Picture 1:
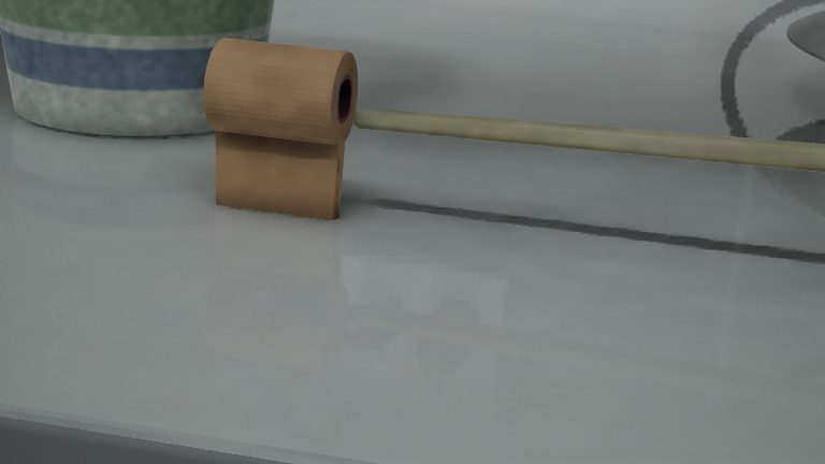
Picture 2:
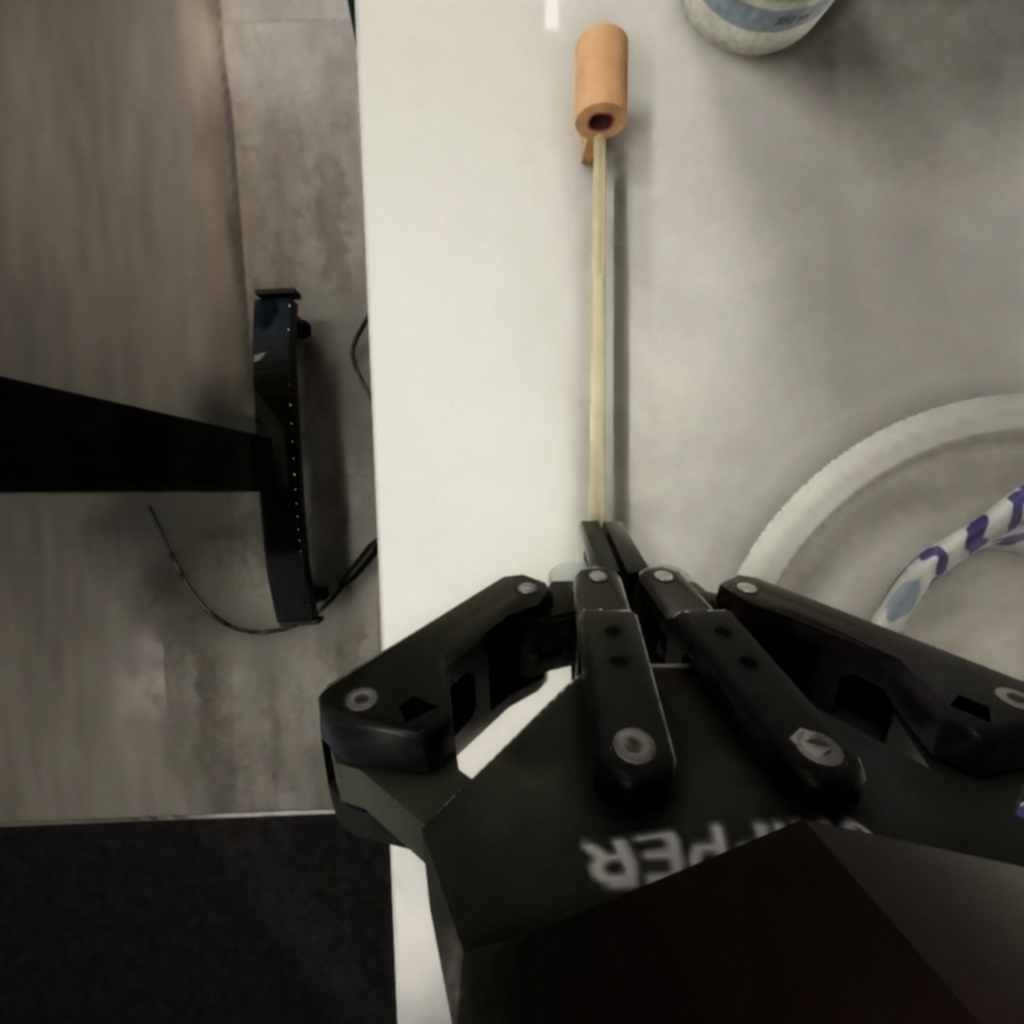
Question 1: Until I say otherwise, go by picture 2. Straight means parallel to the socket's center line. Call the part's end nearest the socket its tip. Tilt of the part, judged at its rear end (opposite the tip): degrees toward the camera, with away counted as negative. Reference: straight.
2°
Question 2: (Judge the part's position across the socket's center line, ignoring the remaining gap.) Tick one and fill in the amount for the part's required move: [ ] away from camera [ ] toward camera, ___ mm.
Toward camera, 3 mm
